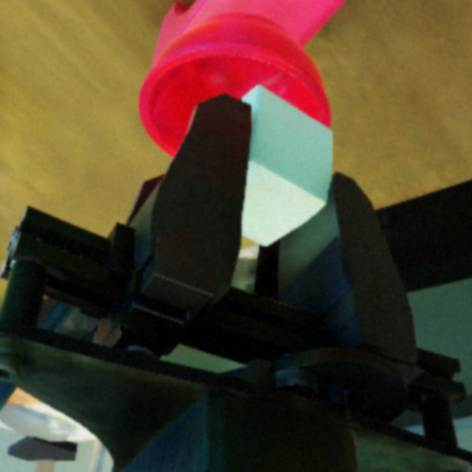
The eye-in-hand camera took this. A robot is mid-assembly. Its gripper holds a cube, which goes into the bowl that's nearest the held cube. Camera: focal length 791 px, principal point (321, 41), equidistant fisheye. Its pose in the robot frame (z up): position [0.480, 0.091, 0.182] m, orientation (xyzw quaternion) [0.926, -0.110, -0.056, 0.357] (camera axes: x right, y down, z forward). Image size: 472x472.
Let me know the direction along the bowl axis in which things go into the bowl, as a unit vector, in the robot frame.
[0.00, 0.00, -1.00]
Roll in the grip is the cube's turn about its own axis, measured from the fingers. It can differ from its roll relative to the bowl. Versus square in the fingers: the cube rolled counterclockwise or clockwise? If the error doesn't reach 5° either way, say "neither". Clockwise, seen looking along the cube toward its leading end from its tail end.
clockwise
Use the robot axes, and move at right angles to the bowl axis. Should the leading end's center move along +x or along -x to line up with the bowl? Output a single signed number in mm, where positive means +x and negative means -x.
-7.4
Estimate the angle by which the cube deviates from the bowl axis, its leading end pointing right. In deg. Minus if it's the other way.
0
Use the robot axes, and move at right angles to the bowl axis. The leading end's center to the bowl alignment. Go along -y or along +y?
+y
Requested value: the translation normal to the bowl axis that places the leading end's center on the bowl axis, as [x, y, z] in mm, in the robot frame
[-7.4, 2.9, 0.0]
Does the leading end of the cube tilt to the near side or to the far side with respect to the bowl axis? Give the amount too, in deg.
far side, 1°
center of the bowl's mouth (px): (233, 119)
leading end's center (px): (265, 130)
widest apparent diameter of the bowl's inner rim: 174 px
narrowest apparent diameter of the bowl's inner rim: 115 px
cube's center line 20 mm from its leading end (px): (259, 196)
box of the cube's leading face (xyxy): [198, 81, 334, 174]
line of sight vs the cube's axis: 48°
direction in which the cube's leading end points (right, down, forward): [0.02, -0.66, 0.75]
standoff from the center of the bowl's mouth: 2.5 mm
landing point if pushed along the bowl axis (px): (266, 122)
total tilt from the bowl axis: 1°
